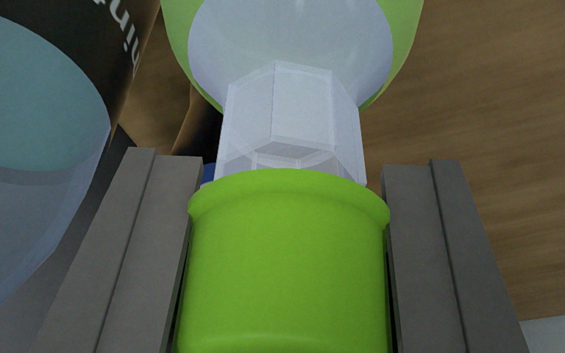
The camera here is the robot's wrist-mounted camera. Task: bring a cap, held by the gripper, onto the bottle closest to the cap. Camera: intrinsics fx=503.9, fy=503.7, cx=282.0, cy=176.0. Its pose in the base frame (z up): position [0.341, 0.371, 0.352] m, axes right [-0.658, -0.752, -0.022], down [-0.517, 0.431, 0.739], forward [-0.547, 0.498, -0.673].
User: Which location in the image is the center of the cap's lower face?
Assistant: (288, 226)

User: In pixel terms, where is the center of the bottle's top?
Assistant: (287, 191)

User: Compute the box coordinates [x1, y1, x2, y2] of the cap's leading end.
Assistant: [185, 168, 393, 268]

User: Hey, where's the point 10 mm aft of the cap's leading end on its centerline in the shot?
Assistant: (285, 286)

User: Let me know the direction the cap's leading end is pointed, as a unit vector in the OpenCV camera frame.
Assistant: [0.05, -0.83, 0.56]

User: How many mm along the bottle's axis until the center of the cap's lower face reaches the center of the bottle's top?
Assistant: 7.8 mm

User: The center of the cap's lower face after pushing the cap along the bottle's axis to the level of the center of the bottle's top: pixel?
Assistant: (288, 189)

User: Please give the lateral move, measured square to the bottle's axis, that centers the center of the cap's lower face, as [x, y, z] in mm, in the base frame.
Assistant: [-0.2, 0.5, 0.0]

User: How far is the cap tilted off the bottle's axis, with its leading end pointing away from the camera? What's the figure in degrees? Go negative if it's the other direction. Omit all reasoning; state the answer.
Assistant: -8

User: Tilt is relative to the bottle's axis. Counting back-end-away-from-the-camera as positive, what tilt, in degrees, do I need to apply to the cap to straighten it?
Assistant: -8 degrees

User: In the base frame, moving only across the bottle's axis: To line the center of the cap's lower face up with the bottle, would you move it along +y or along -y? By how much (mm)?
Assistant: 0.5 mm +y

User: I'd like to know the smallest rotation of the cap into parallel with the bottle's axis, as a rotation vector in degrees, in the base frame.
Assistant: [7, 5, 0]

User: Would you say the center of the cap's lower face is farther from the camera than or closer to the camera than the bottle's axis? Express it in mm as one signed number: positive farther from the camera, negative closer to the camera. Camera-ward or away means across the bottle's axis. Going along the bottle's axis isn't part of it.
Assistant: -0.5

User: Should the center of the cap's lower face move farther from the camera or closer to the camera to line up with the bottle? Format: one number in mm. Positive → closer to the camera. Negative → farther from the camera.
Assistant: -0.5

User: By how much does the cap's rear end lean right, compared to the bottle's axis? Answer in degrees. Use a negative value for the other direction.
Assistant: -2

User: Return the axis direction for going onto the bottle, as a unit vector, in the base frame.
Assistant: [0.00, 0.00, -1.00]
